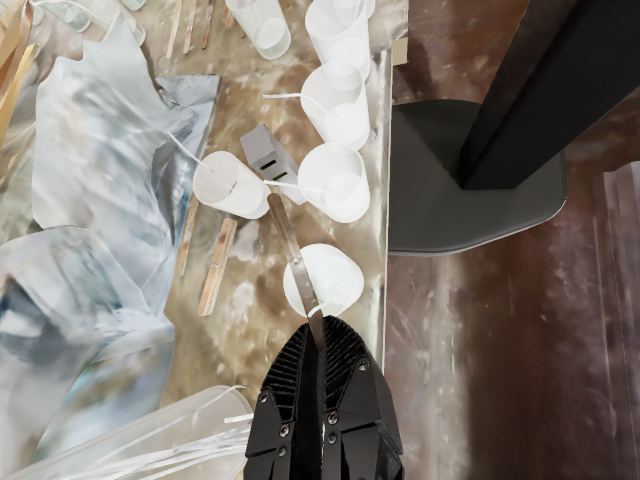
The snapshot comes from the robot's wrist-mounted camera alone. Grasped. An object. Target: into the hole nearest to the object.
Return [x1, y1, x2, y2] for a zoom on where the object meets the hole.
[220, 150, 320, 250]
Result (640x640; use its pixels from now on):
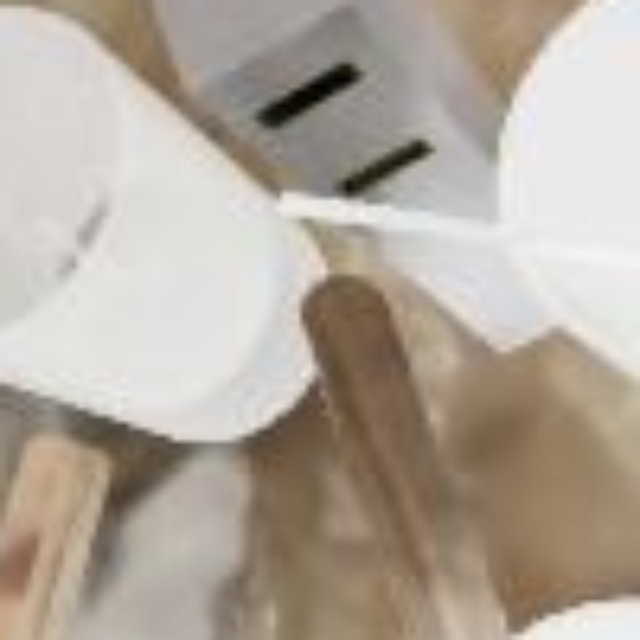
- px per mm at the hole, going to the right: 7.9
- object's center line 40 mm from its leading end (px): (431, 563)
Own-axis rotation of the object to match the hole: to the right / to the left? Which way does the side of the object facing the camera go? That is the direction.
left
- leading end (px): (331, 278)
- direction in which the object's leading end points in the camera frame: [-0.35, -0.89, 0.29]
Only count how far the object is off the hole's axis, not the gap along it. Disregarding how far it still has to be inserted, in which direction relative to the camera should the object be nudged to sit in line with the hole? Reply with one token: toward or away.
toward
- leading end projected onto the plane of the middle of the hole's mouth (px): (275, 128)
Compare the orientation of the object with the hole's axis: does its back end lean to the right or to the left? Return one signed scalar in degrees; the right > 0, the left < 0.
-1
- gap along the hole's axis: 23 mm
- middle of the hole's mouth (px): (308, 96)
